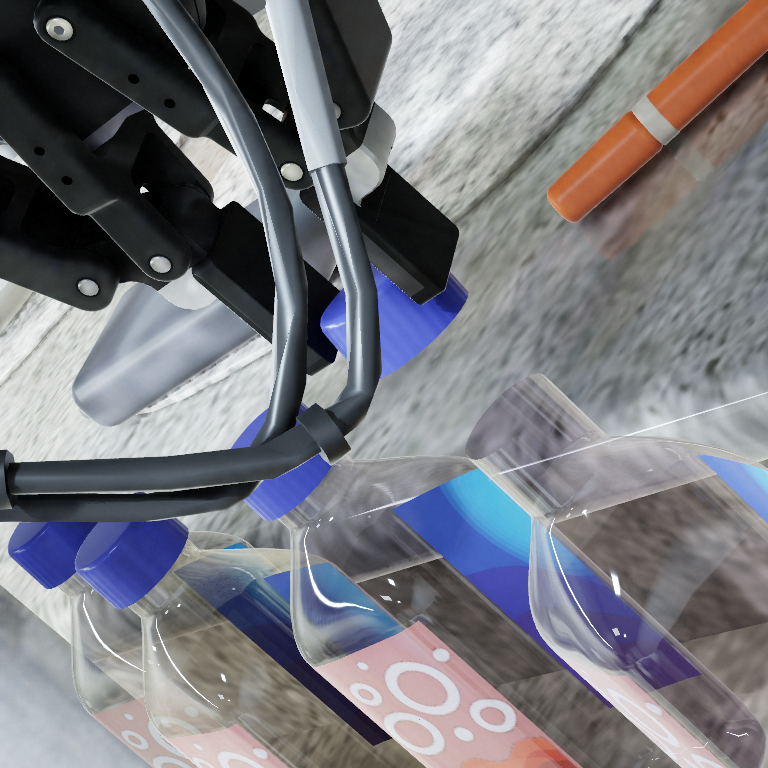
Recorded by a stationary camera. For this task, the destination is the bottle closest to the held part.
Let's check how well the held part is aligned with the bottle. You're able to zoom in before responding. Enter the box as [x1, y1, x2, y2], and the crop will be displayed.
[250, 230, 560, 540]
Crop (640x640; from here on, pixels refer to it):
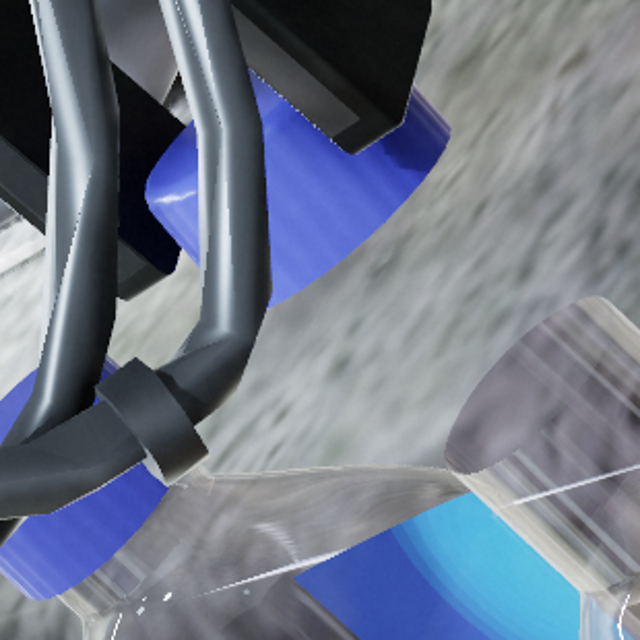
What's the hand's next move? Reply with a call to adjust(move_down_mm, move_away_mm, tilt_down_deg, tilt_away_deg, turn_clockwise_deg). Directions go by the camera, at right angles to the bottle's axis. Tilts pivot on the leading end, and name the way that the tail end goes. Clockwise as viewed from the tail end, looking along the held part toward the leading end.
adjust(-0.7, 0.1, 5, -5, 0)
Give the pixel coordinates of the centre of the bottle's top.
(529,384)
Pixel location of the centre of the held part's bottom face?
(343,217)
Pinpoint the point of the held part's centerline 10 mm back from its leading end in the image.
(283,150)
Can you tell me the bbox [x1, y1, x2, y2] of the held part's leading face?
[234, 121, 452, 314]
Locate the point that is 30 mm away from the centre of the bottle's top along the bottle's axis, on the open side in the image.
(341,206)
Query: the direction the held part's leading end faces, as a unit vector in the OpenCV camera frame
[0.65, 0.73, 0.22]
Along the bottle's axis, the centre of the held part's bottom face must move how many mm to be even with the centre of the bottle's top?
29.1 mm
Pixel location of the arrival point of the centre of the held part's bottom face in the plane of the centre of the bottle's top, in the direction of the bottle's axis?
(525,389)
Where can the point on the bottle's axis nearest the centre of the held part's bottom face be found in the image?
(347,212)
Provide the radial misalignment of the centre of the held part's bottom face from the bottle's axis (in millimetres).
0.7 mm
